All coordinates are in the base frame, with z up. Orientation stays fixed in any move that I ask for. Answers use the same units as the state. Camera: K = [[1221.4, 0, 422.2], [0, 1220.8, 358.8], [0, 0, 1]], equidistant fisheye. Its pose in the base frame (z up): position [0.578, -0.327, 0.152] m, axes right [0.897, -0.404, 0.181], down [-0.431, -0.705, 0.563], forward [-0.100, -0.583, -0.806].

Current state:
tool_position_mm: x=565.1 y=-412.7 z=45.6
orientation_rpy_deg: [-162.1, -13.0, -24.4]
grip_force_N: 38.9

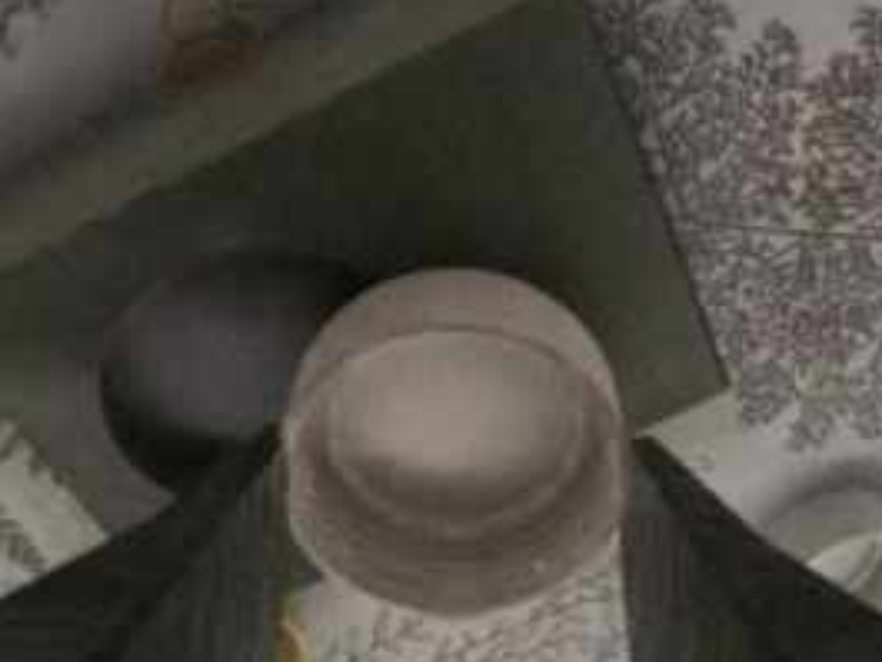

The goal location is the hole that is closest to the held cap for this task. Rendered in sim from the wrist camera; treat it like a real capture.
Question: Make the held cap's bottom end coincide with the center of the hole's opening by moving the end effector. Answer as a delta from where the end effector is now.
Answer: x=-21.0 y=10.6 z=-7.4
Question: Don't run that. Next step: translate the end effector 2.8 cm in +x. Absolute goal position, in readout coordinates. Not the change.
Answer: x=593.1 y=-412.7 z=45.6
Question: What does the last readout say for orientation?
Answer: [-162.1, -13.0, -24.4]
